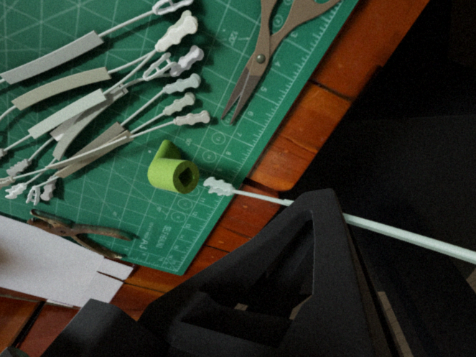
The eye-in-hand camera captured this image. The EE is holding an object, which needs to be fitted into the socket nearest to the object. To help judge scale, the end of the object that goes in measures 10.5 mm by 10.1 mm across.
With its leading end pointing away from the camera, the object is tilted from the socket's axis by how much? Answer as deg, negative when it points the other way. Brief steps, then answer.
Leading end at x=208, y=184
50 mm back along its center line: x=250, y=197
If it were straight, that would be at x=261, y=193
The difference has a component of 8.5 px nearer to the camera
At about 0.88 px/mm, that's 8.5 / 0.88 = 9.7 mm
Its back end leans asin(9.7 / 50) = 11° that way, so its leading end points further from the camera
Answer: 11

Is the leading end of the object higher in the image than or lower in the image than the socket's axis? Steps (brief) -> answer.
Leading end at x=208, y=184, socket at x=186, y=177
Gap along the axis ≈ 27.6 mm
Pushed straight in, it lands at x=186, y=180
Its miss has a component of 3.0 px toward the bottom of the picture
Scale that way ≈ 1.18 px/mm
Offset = 3.0 / 1.18 = 2.5 mm
Answer: Lower

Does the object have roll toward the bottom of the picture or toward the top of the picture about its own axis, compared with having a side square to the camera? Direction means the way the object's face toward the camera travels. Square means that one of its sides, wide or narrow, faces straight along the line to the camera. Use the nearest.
Up

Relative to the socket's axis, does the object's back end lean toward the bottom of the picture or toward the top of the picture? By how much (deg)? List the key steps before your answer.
Leading end at x=208, y=184
50 mm back along its center line: x=250, y=197
If it were straight, that would be at x=261, y=193
The difference has a component of 5.9 px toward the bottom of the picture
At about 1.54 px/mm, that's 5.9 / 1.54 = 3.8 mm
Its back end leans asin(3.8 / 50) = 4° that way, so its leading end points toward the top of the picture
Answer: Down, 4°
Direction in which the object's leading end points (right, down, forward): [-0.65, -0.13, 0.75]
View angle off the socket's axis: 39°
